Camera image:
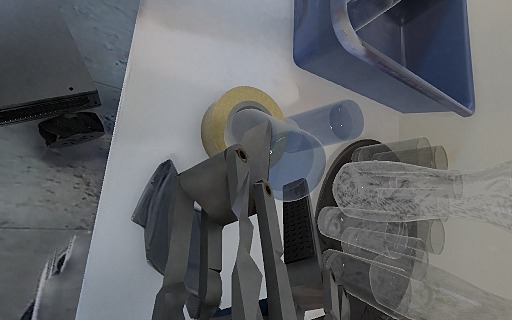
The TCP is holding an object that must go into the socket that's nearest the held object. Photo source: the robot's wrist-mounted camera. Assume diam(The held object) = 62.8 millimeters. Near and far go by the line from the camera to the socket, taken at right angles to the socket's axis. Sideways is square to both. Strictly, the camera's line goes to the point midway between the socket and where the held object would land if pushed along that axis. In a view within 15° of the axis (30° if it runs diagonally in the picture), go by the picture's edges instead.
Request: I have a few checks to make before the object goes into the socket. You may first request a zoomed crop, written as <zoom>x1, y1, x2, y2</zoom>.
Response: <zoom>130, 10, 370, 250</zoom>
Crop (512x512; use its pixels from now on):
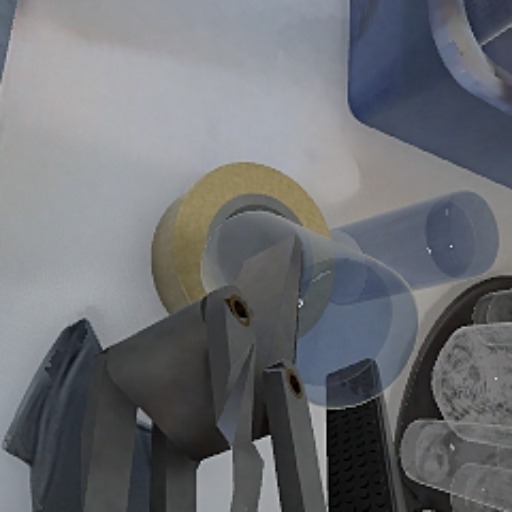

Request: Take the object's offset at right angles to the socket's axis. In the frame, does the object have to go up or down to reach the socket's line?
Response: It has to go up in the frame.

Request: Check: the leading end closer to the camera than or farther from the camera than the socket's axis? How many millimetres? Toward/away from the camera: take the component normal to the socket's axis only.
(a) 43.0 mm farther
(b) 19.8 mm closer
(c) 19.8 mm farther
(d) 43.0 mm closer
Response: b

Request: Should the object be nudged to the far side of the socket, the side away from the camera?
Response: Yes

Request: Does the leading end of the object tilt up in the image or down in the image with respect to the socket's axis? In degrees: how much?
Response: 16° up

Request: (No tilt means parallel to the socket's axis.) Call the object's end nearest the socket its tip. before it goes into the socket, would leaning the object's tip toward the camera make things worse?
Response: no

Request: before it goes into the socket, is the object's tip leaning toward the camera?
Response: no

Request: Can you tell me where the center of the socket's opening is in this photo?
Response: x=263, y=255

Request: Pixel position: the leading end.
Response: x=255, y=266

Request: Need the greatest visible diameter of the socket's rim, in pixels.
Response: 103

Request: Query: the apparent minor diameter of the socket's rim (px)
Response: 85

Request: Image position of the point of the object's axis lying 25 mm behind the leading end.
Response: x=268, y=276

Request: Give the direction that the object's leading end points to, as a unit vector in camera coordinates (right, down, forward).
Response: [-0.29, -0.31, 0.91]

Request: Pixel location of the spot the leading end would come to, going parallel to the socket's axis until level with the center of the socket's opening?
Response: x=240, y=272
